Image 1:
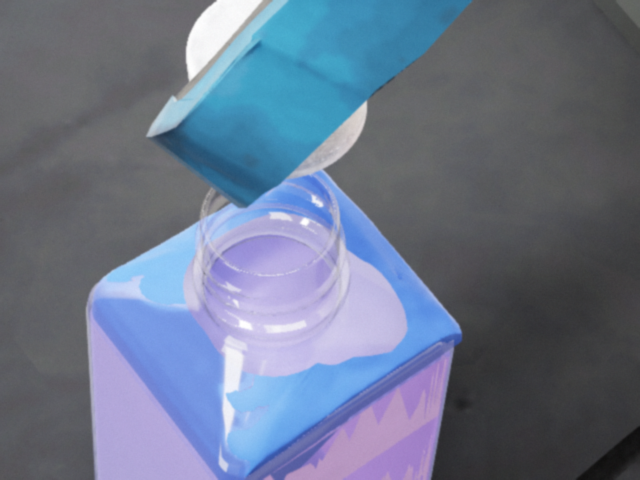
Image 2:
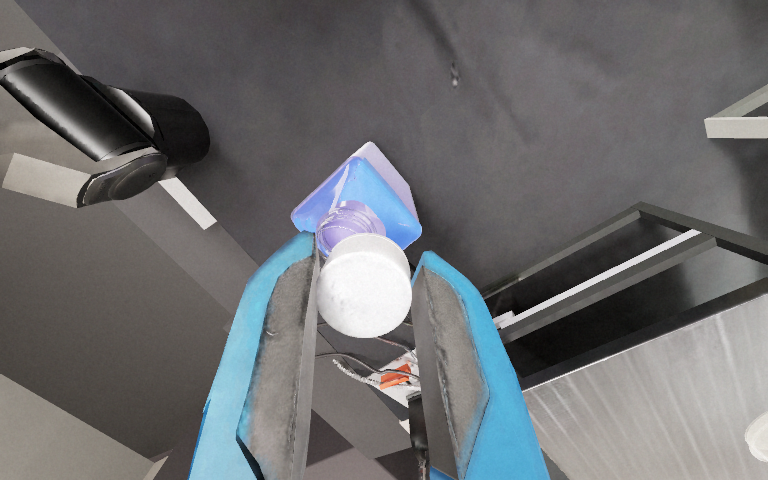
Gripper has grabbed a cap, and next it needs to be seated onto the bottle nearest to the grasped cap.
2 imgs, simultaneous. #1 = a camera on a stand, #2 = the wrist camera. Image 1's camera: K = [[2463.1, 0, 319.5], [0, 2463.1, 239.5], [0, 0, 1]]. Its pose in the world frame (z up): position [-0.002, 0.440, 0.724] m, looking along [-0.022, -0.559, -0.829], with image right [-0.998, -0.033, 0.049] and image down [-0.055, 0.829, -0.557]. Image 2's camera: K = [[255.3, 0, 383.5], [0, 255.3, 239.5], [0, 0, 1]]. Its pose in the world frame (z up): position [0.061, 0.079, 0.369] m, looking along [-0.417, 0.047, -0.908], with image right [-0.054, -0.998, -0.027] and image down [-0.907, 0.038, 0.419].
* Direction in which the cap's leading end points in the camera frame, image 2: [0.02, -0.31, 0.95]
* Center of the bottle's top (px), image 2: (339, 253)
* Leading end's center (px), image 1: (280, 110)
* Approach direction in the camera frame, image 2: [0.03, -0.42, 0.91]
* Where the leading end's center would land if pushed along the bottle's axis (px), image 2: (370, 254)
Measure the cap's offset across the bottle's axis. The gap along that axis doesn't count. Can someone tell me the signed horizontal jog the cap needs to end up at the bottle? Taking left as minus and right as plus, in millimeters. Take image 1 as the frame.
-0.9 mm
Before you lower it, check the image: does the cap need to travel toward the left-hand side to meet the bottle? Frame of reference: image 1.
Yes
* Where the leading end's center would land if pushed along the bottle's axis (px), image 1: (277, 158)
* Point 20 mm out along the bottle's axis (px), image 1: (272, 166)
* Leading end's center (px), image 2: (367, 273)
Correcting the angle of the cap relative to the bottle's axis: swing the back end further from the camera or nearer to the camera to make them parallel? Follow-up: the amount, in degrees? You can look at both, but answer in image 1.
Nearer, 1°
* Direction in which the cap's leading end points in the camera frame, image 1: [0.07, 0.57, 0.82]
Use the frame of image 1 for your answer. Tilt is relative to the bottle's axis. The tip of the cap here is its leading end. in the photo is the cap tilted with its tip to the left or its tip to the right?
right
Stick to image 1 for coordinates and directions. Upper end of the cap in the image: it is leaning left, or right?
left
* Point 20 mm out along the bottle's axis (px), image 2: (332, 273)
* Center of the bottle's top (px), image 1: (270, 216)
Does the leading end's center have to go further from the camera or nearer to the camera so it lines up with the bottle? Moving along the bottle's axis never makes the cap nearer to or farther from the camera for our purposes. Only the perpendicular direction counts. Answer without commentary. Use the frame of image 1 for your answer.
Nearer
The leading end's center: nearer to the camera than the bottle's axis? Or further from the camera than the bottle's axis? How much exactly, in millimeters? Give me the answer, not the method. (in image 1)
Further, 16.9 mm
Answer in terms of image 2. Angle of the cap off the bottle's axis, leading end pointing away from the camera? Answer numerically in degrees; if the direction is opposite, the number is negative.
+7
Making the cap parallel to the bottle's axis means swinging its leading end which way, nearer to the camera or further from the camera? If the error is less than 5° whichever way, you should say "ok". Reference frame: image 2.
Nearer
